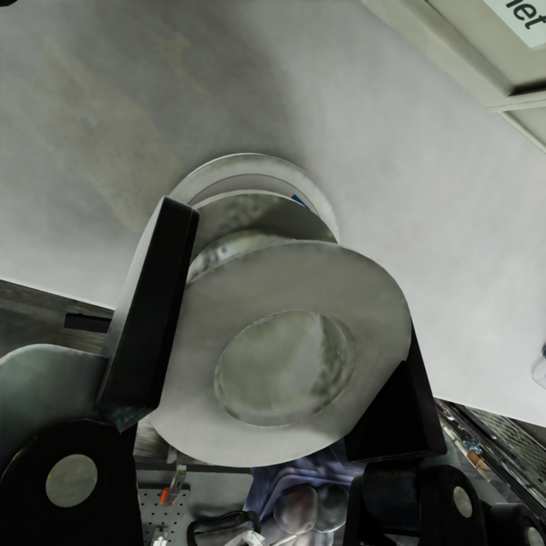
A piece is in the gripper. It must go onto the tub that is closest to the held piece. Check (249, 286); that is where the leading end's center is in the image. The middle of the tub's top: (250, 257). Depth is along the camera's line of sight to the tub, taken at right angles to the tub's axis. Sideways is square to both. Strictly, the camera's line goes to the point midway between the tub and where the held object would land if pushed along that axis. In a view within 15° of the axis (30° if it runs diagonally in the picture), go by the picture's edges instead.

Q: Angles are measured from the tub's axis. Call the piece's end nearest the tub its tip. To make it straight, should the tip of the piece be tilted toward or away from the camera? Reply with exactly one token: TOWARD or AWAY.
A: AWAY
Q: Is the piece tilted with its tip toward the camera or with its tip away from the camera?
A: It's tilted 7° with its tip toward the camera.
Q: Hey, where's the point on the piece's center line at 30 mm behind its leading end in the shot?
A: (283, 352)
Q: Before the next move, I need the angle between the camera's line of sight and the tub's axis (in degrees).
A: 19 degrees
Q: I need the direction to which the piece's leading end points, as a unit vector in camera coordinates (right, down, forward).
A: [-0.29, -0.41, 0.87]
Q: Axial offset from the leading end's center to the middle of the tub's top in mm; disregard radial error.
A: 20.5 mm
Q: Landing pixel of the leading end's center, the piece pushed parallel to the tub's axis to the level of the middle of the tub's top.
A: (238, 264)
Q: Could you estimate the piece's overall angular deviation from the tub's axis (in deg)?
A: 7 degrees
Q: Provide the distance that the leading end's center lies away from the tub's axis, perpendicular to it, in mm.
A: 4.7 mm
